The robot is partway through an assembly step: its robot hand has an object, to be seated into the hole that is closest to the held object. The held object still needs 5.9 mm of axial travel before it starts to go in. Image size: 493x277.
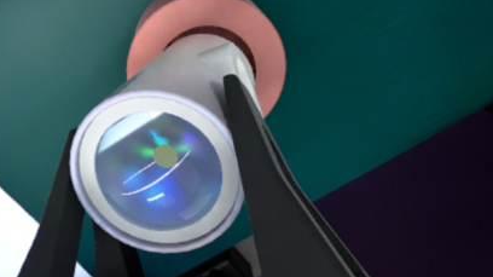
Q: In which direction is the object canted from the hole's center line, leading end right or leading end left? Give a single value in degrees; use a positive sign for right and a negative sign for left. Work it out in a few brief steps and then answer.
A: Leading end at (203, 83)
50 mm back along its center line: (185, 118)
If it were straight, that would be at (213, 133)
The difference has a component of 24.3 px left
At about 2.72 px/mm, that's 24.3 / 2.72 = 8.9 mm
Its back end leans asin(8.9 / 50) = 10° that way, so its leading end points right
=> 10
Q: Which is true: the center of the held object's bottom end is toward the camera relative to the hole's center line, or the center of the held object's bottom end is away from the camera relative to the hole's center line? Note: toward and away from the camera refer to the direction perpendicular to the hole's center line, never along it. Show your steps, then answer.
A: Leading end at (203, 83), hole at (206, 75)
Gap along the axis ≈ 5.9 mm
Pushed straight in, it lands at (202, 79)
Its miss has a component of 3.1 px away from the camera
Scale that way ≈ 1.91 px/mm
Offset = 3.1 / 1.91 = 1.6 mm
=> away
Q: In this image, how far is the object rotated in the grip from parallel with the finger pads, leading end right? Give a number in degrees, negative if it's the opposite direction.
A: -1
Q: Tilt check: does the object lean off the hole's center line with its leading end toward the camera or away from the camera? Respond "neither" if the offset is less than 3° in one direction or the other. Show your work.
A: Leading end at (203, 83)
50 mm back along its center line: (185, 118)
If it were straight, that would be at (213, 133)
The difference has a component of 18.1 px toward the camera
At about 2.42 px/mm, that's 18.1 / 2.42 = 7.5 mm
Its back end leans asin(7.5 / 50) = 9° that way, so its leading end points away from the camera
=> away
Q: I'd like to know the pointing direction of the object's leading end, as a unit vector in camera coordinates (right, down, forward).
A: [0.18, -0.33, 0.93]
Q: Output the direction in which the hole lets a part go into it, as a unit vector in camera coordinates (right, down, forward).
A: [-0.03, -0.43, 0.90]
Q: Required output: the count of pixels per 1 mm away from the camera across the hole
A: 1.9
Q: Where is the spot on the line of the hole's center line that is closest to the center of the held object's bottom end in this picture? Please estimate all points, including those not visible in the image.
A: (207, 79)
